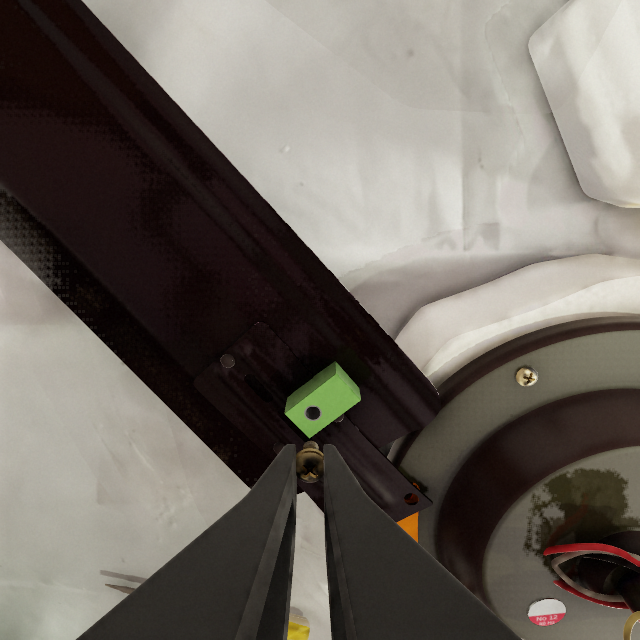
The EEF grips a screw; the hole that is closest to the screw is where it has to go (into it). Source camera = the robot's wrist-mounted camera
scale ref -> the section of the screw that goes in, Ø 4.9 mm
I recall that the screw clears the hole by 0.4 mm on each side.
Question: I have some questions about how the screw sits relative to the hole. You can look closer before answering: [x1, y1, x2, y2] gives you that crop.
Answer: [250, 370, 370, 490]
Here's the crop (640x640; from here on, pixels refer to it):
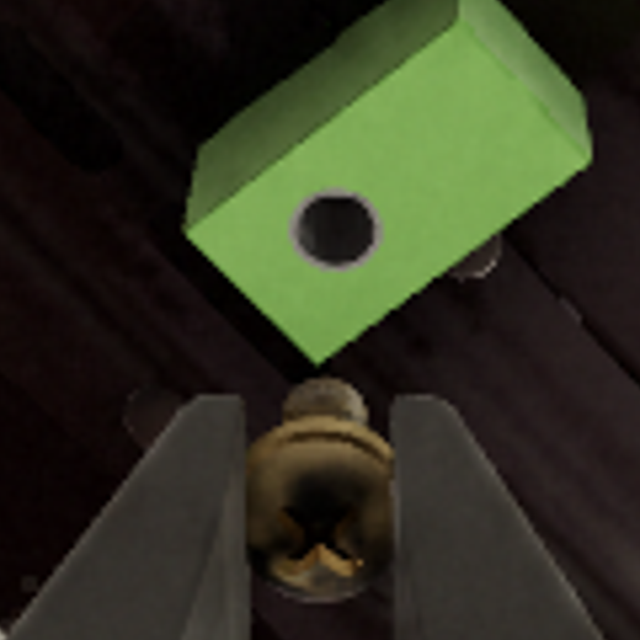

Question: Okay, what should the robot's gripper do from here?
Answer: Tilt the screw's rear end 4.5 degrees farther from the camera, pivoting on its leading end. Move the screw 1.7 mm farther from the camera. Then slide it straight in.

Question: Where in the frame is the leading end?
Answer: (324, 410)

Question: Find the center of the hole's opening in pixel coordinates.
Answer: (335, 230)

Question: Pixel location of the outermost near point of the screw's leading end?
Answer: (326, 372)

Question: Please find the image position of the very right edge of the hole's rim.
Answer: (376, 232)

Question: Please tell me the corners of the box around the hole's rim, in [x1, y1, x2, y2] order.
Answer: [295, 194, 375, 265]

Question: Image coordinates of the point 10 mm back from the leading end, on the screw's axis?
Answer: (320, 509)

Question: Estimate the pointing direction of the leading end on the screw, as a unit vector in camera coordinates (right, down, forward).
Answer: [0.00, -0.23, 0.97]

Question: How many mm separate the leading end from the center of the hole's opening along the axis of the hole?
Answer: 23.0 mm

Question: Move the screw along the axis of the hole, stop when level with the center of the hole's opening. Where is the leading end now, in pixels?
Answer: (337, 209)
